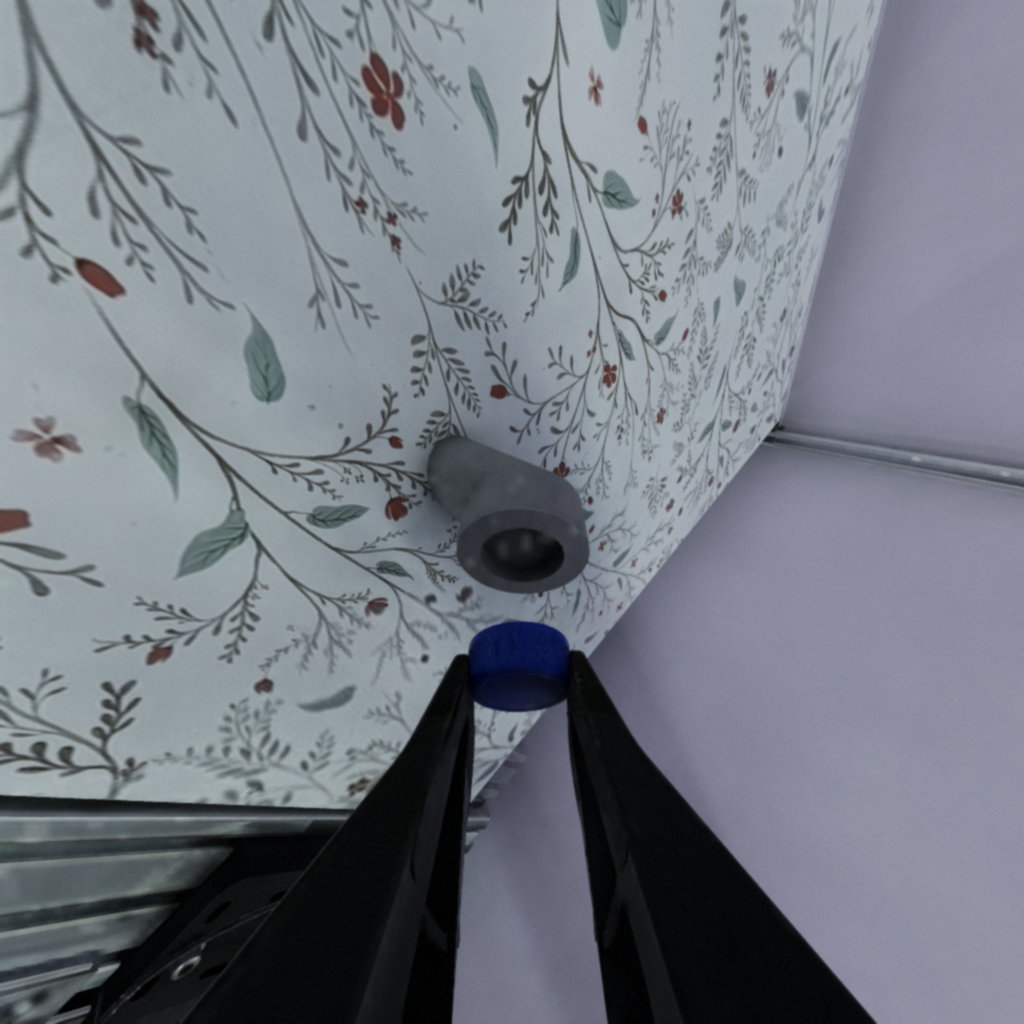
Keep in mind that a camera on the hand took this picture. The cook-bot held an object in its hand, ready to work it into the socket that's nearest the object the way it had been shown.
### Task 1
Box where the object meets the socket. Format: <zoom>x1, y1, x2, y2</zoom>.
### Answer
<zoom>420, 490, 680, 750</zoom>
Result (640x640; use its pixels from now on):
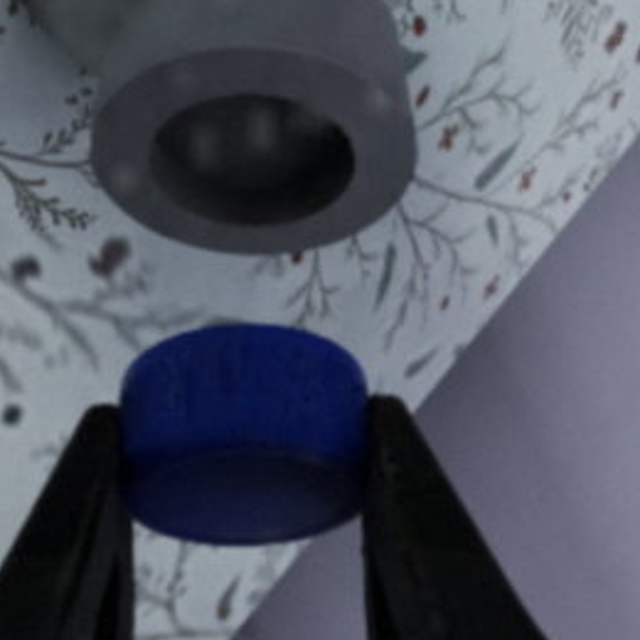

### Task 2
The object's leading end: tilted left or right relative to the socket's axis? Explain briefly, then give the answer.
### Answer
Leading end at (243, 392)
10 mm back along its center line: (246, 477)
If it were straight, that would be at (240, 480)
The difference has a component of 5.6 px right
At about 8.83 px/mm, that's 5.6 / 8.83 = 0.6 mm
Its rear end leans asin(0.6 / 10) = 3° that way, so its leading end points left
=> Left

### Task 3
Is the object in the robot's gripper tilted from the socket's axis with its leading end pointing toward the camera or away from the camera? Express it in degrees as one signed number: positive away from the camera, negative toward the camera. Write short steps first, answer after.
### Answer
If it were straight, the object would be seen about 67° from end-on
It's seen about 62° from end-on
Its rear end leans 67 - 62 = 5° toward the camera, so its leading end points away from the camera
=> 5
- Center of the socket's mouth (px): (250, 166)
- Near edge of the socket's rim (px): (253, 94)
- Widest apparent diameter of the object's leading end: 246 px
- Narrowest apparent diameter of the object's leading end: 126 px
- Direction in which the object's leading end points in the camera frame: [-0.01, -0.63, 0.78]
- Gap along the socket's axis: 34.9 mm
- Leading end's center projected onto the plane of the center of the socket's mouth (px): (250, 168)
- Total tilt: 6°
